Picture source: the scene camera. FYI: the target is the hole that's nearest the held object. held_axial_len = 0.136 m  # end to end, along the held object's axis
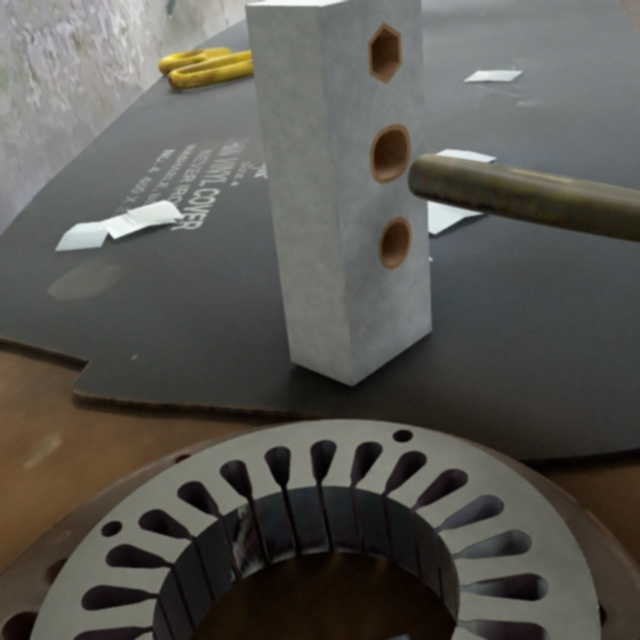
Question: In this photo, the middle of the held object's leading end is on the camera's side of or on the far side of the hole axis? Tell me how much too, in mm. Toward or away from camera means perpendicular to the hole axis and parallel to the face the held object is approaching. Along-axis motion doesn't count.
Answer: 3.9 mm to the far side

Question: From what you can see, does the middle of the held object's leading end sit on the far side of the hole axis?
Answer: Yes

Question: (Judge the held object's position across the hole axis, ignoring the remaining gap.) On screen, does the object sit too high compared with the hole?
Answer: No

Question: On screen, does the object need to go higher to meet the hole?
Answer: Yes

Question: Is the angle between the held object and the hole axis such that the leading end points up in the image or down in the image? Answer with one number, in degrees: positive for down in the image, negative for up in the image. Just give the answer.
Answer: -1

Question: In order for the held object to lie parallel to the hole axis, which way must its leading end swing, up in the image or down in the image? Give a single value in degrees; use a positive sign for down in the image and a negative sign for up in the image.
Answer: 1

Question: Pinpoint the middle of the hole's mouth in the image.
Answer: [390, 154]

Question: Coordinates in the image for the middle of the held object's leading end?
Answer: [416, 174]

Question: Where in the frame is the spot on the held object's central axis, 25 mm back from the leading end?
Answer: [502, 191]

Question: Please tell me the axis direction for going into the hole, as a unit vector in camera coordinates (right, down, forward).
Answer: [-0.73, -0.26, 0.63]

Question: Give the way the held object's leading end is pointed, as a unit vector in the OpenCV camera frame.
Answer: [-0.74, -0.27, 0.62]

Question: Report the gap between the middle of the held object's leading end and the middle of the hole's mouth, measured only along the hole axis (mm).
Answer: 6.5

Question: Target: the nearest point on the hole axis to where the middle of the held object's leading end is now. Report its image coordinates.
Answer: [411, 157]

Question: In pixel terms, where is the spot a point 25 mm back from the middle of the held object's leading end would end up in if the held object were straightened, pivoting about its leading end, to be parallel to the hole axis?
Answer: [502, 189]

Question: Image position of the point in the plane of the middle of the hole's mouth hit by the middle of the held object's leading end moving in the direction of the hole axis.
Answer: [396, 171]
